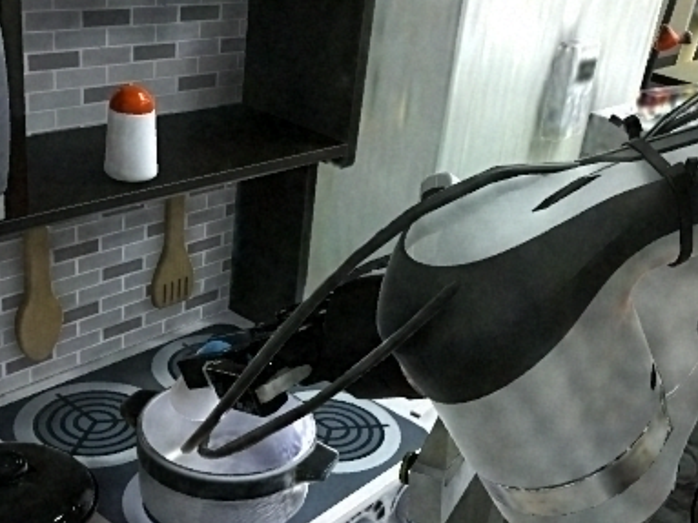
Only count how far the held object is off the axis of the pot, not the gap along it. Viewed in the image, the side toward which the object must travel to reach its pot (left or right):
Right
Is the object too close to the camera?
No.
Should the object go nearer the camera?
Yes
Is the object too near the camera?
No
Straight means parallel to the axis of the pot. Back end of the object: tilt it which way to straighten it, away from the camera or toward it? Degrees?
Away from the camera, 17°
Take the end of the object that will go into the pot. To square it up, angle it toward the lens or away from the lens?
Toward the lens
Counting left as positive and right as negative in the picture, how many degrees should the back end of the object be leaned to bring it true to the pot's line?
20°
